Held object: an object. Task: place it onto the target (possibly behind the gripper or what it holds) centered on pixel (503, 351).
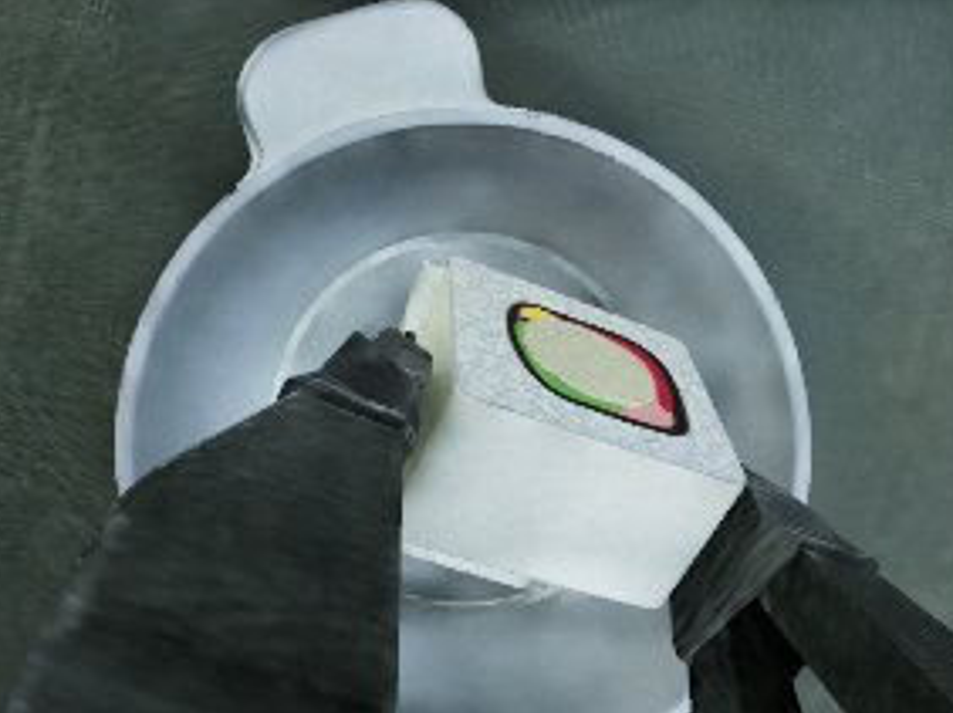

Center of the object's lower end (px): (505, 357)
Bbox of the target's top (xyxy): [386, 260, 621, 440]
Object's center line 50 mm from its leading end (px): (536, 560)
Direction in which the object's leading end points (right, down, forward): [-0.09, -0.48, 0.87]
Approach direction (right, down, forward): [-0.05, -0.09, 0.99]
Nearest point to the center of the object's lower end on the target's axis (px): (505, 356)
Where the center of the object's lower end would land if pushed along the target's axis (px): (503, 352)

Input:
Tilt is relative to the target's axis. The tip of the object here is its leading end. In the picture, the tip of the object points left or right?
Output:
left

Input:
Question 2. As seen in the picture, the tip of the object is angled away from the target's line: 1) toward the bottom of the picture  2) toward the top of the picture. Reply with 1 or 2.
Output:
2

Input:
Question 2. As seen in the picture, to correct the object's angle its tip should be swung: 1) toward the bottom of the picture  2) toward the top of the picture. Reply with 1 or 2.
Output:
1
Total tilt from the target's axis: 23°
